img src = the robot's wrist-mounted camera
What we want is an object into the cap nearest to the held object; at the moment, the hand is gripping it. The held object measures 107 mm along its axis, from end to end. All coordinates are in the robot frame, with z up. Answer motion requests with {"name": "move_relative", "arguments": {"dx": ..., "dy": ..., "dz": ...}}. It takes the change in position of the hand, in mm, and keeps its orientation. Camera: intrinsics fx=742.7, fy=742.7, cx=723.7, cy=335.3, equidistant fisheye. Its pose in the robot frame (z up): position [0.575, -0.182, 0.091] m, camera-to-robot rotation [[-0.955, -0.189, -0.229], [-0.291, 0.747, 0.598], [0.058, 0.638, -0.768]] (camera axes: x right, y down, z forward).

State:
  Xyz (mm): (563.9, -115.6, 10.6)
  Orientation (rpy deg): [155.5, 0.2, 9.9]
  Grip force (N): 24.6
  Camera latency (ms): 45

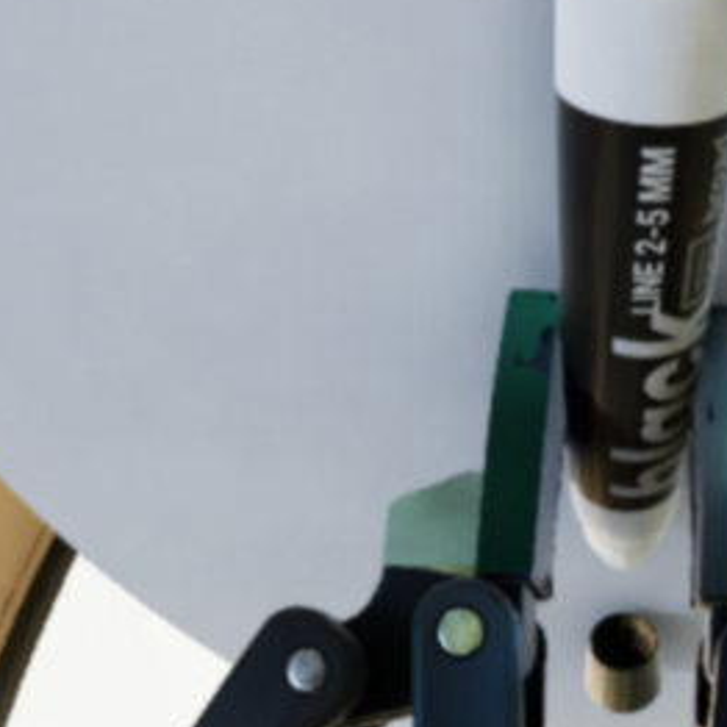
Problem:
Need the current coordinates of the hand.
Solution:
(563.9, -115.6, 10.6)
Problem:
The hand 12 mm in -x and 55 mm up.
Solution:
{"name": "move_relative", "arguments": {"dx": -12.0, "dy": 0.0, "dz": 55.0}}
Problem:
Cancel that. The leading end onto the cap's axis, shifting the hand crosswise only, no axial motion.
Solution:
{"name": "move_relative", "arguments": {"dx": -0.3, "dy": 0.0, "dz": -2.2}}
